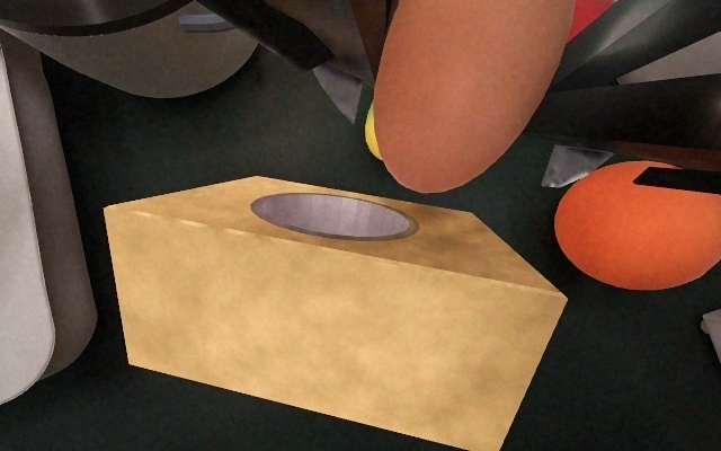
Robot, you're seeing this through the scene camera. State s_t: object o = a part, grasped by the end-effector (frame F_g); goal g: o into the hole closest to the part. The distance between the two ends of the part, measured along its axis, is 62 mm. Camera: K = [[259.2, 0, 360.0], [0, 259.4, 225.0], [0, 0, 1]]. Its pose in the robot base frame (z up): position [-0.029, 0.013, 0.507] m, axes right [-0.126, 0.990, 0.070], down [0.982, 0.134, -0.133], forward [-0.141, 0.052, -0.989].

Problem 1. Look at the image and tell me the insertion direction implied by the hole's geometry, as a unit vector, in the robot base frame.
[0.90, 0.00, -0.44]
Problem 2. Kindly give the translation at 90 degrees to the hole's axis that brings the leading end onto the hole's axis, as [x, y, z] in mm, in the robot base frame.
[0.2, -21.5, 0.3]
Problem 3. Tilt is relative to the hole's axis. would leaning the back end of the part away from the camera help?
yes
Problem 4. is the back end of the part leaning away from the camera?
no
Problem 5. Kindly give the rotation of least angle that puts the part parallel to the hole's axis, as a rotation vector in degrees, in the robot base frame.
[4, -8, 7]
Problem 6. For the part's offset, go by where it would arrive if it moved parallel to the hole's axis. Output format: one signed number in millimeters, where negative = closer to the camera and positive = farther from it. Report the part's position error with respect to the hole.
2.4
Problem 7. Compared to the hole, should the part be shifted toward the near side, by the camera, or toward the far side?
Toward the near side, 2.4 mm.
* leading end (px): [412, 189]
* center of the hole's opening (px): [337, 211]
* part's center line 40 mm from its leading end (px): [474, 33]
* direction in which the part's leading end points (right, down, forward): [-0.28, 0.86, 0.42]
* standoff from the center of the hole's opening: 0.0098 m
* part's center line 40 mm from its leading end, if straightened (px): [445, 34]
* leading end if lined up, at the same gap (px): [341, 179]
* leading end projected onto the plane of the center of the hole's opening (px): [406, 220]
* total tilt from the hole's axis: 11°
